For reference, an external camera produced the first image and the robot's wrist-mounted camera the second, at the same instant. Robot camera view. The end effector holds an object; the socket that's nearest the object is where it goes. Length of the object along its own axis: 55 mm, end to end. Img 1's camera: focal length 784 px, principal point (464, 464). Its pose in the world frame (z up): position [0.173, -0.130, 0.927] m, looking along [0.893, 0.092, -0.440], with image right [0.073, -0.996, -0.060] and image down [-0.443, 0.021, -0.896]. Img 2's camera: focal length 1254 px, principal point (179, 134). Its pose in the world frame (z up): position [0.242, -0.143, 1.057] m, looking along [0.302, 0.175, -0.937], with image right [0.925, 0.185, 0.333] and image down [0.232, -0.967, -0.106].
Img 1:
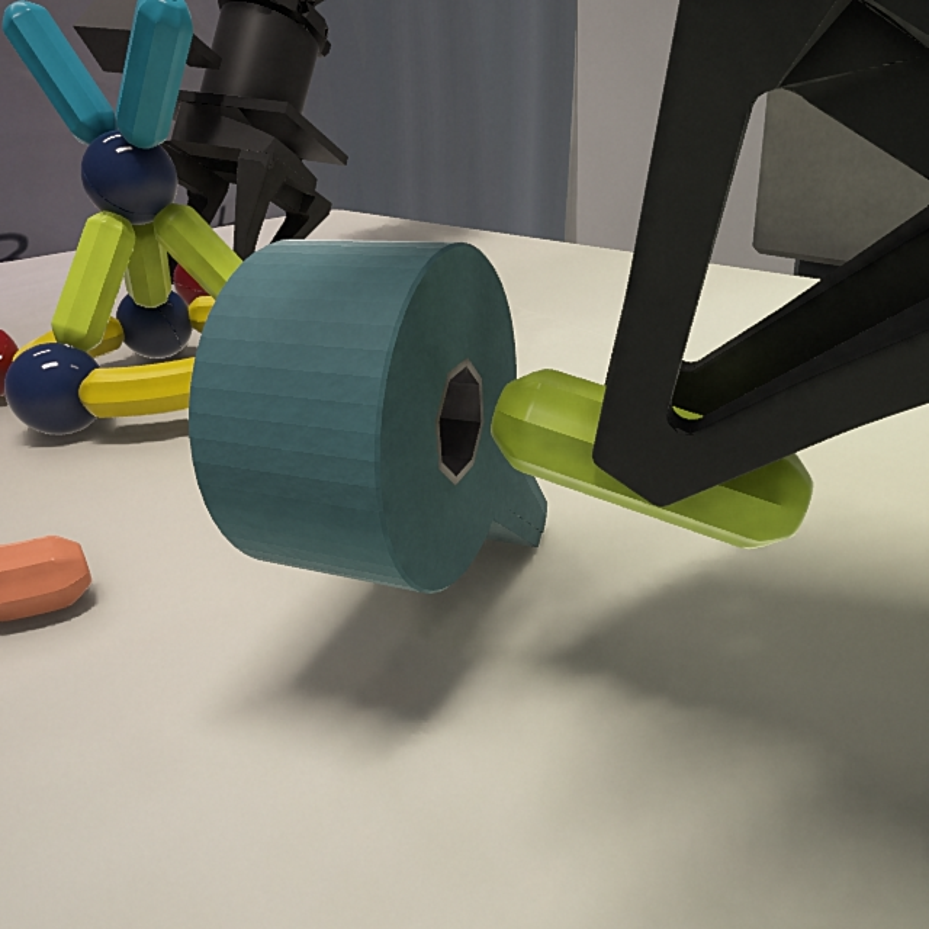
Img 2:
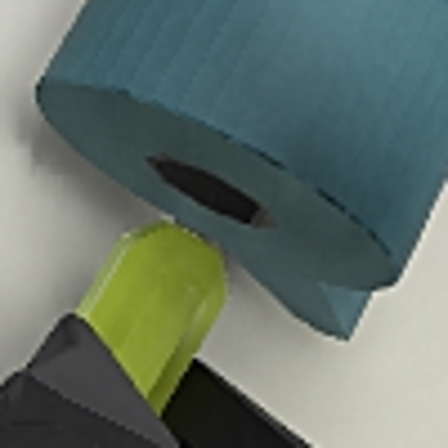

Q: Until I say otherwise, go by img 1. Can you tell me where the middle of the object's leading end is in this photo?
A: (500, 409)
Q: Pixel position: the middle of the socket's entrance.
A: (461, 421)
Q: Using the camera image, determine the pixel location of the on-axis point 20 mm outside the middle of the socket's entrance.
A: (563, 432)
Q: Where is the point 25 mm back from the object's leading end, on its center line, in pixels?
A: (632, 452)
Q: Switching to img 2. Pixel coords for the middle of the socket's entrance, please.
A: (210, 192)
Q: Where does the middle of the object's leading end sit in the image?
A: (193, 235)
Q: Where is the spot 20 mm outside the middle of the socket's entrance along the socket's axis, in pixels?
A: (152, 301)
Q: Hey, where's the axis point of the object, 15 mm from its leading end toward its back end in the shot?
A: (144, 318)
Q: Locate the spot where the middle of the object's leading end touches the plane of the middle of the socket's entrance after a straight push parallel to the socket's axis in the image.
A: (217, 190)
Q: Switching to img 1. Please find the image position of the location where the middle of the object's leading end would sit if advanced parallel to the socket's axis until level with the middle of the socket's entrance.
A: (459, 405)
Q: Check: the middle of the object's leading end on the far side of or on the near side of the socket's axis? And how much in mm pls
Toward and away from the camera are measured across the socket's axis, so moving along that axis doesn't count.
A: Near side, 2 mm
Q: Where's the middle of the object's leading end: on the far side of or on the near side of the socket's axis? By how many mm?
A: Near side, 2 mm
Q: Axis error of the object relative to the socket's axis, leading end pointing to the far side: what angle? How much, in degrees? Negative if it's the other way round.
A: -7.7
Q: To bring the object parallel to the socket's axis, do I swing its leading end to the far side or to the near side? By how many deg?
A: Far side, 7.7 degrees
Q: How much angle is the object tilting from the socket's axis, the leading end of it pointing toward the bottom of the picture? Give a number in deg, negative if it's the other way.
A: -12.2
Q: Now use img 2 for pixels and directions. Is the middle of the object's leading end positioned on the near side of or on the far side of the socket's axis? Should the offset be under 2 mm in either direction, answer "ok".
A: Near side
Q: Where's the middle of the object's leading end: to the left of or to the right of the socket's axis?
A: Right
